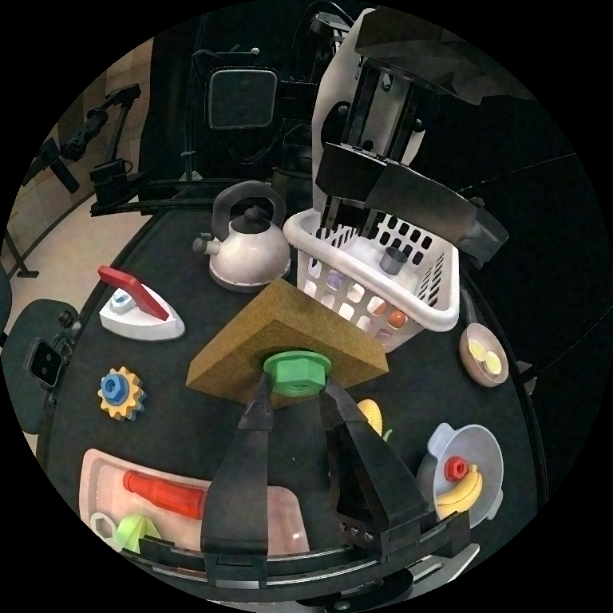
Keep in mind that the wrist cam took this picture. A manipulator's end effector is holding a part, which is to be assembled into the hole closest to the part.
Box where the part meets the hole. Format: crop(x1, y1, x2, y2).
crop(230, 290, 400, 460)
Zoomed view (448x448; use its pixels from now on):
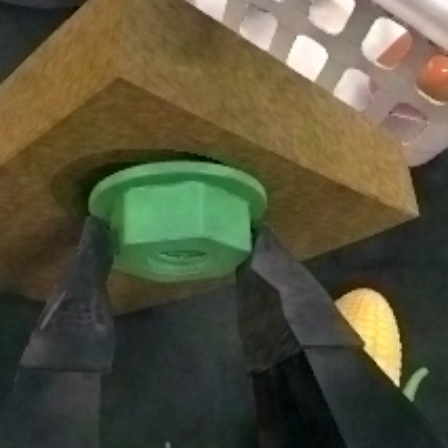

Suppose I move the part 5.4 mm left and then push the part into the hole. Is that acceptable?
Yes. It's already straight, so go ahead.
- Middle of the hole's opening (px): [149, 197]
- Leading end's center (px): [177, 202]
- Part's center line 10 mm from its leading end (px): [179, 249]
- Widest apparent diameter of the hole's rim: 200 px
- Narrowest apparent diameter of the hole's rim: 84 px
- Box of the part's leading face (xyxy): [89, 159, 265, 234]
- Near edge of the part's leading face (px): [180, 159]
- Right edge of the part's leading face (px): [264, 200]
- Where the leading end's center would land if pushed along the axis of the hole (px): [177, 198]
